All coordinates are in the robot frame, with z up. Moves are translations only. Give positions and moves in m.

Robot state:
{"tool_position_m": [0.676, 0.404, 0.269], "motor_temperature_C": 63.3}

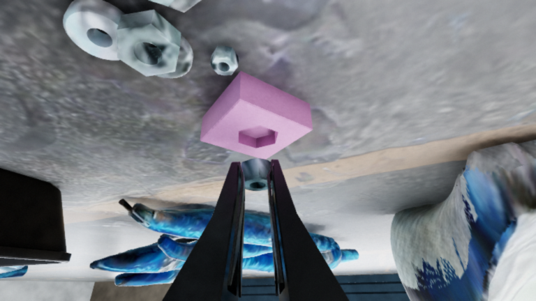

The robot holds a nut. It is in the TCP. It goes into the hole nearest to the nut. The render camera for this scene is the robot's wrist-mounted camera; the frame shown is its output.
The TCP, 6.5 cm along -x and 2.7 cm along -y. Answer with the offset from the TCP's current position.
[-0.065, -0.027, 0.000]

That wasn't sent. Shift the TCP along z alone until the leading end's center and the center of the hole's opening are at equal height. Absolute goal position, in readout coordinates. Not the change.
[0.676, 0.404, 0.254]

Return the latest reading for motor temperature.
63.3 C
